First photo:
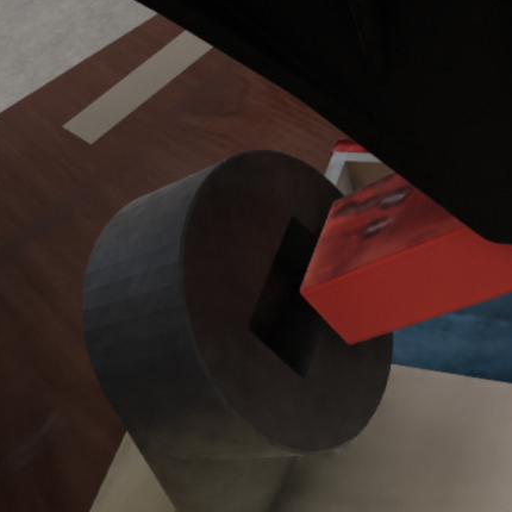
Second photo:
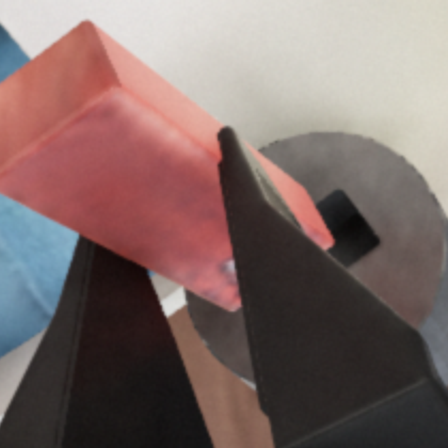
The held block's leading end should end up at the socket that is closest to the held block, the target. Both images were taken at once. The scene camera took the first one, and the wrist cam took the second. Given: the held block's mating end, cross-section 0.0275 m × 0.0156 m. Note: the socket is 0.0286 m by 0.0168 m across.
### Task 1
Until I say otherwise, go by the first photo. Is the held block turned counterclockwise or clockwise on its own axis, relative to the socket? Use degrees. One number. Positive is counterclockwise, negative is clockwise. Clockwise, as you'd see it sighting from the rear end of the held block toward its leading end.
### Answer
-6
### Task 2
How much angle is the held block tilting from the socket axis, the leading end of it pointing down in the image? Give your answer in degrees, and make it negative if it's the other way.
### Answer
+6
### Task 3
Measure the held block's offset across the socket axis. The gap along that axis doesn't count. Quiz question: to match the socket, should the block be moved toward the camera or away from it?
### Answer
Toward it
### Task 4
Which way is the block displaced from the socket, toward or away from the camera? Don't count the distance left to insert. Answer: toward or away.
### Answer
away
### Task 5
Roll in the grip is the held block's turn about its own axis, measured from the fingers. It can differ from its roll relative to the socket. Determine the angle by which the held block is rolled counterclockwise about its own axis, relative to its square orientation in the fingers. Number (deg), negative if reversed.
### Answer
+6
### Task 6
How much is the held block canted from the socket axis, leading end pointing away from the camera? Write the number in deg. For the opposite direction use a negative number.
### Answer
-3
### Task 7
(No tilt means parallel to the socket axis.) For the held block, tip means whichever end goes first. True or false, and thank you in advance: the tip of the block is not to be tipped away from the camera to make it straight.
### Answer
False
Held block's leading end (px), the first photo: (338, 270)
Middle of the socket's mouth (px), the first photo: (298, 293)
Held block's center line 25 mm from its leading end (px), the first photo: (449, 225)
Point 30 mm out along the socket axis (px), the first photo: (430, 261)
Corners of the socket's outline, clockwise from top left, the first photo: (292, 213), (343, 264), (304, 380), (246, 327)
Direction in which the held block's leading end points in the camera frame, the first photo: [-0.62, 0.40, 0.67]
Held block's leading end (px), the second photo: (268, 250)
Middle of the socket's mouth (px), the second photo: (307, 252)
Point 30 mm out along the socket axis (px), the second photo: (257, 195)
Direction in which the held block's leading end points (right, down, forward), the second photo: [0.51, 0.43, 0.75]
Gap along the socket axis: 6.2 mm
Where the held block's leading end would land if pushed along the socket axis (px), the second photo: (278, 261)
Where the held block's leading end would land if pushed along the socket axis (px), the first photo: (314, 276)
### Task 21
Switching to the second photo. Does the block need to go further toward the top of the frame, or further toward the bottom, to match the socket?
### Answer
Further toward the top
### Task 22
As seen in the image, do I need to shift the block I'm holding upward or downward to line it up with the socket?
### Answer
upward
